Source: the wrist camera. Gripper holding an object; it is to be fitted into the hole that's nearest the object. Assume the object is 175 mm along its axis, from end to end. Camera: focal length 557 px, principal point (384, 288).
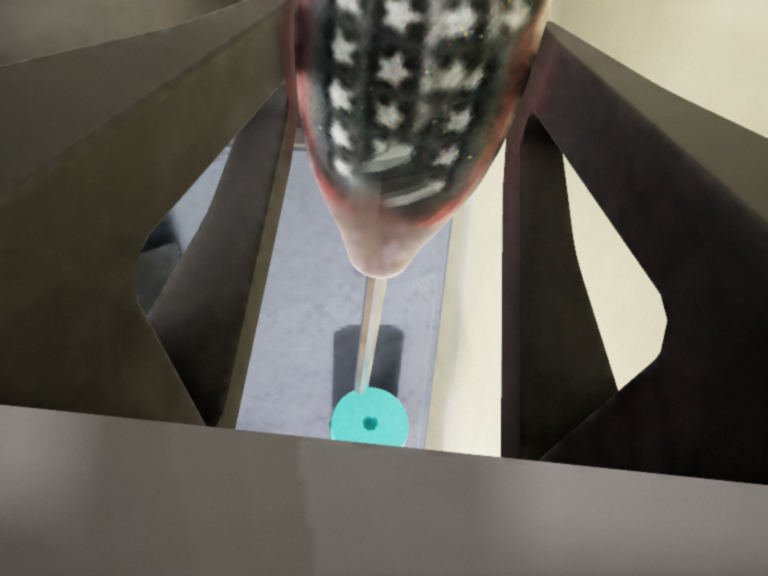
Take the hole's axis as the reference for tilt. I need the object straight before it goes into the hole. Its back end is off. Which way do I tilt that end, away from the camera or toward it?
Away from the camera.
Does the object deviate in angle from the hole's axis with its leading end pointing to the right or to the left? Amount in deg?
Left, 1 deg
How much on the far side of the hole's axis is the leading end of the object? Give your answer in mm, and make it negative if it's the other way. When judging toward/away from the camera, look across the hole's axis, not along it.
+1.6
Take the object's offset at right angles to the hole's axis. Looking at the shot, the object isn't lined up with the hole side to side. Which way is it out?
Left
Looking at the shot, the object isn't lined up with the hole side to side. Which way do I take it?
Right
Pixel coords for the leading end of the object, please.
(360, 388)
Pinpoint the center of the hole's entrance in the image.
(370, 422)
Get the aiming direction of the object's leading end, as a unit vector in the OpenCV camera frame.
[-0.09, 0.51, 0.85]
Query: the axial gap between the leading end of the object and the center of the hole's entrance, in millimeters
26.8 mm
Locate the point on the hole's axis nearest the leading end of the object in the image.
(375, 395)
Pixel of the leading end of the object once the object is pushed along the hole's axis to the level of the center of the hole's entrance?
(357, 417)
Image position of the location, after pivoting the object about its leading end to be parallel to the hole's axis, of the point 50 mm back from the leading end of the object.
(369, 316)
